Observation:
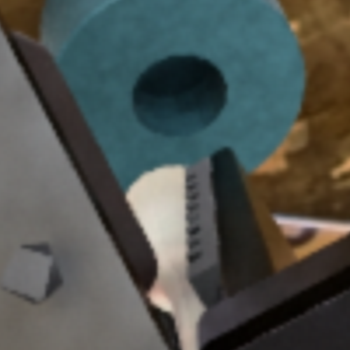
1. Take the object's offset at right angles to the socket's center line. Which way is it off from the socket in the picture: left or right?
Left
